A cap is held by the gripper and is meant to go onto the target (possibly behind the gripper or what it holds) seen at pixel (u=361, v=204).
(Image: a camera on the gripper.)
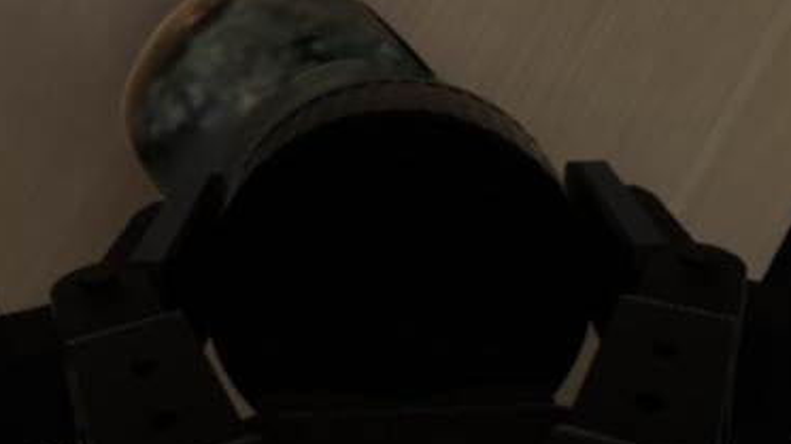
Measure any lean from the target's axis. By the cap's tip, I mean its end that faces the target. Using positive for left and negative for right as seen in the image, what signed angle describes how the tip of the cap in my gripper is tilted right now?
-20°
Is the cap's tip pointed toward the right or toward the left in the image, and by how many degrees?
Toward the right, 20°
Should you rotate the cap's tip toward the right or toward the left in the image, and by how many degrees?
Toward the left, 20°
